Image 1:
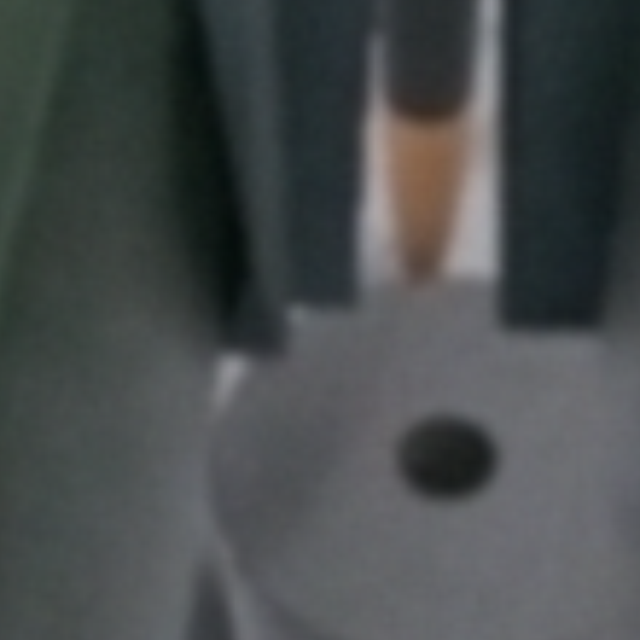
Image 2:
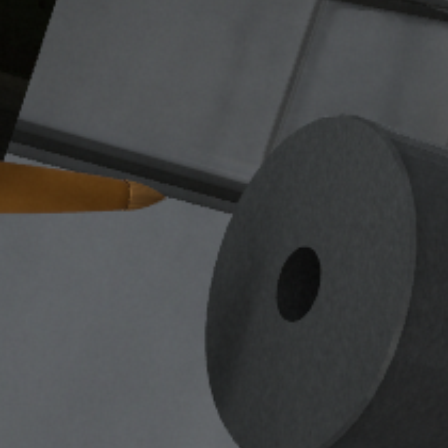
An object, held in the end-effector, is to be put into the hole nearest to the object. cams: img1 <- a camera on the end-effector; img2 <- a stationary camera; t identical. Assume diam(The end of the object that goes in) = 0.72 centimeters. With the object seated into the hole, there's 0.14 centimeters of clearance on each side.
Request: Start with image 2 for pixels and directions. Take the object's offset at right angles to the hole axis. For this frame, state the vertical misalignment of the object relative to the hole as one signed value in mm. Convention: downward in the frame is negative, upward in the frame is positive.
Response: +6.0 mm

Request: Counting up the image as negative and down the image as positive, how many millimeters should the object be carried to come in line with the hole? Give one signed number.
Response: +6.0 mm

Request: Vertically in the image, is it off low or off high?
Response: High

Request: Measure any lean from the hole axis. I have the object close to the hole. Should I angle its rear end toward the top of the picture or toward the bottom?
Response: Top

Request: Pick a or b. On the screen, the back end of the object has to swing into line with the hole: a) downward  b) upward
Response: b

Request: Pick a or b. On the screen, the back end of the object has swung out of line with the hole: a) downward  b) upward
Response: a

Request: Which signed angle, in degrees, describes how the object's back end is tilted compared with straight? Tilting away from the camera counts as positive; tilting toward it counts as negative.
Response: -6°

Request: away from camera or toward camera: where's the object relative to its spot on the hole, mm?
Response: away from camera, 5.6 mm

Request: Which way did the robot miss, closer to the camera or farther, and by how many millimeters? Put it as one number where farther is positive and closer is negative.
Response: +5.6 mm

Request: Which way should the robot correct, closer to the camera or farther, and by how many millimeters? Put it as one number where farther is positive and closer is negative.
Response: -5.6 mm
